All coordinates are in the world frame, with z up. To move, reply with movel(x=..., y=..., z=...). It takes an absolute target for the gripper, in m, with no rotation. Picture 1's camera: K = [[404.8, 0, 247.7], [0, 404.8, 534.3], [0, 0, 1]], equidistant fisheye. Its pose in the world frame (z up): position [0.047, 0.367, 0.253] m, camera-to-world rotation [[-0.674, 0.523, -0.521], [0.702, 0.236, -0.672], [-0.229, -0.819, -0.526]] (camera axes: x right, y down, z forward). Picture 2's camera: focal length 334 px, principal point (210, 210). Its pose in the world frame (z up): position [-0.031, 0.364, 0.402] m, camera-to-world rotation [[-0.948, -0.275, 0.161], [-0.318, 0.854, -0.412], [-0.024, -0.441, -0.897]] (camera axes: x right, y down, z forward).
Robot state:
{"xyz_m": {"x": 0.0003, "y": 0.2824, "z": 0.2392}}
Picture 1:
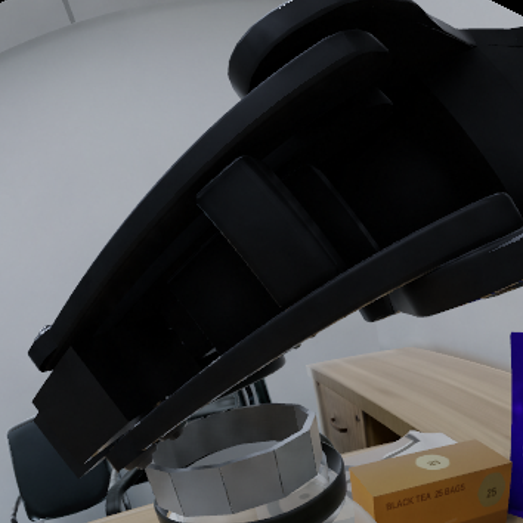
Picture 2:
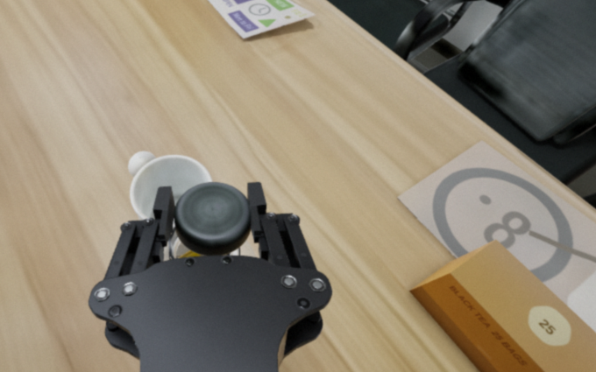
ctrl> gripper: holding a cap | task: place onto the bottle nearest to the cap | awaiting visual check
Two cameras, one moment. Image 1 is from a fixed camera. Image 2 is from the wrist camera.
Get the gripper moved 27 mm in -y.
movel(x=0.0003, y=0.2554, z=0.2392)
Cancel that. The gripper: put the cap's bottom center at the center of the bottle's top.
movel(x=0.0040, y=0.2936, z=0.2332)
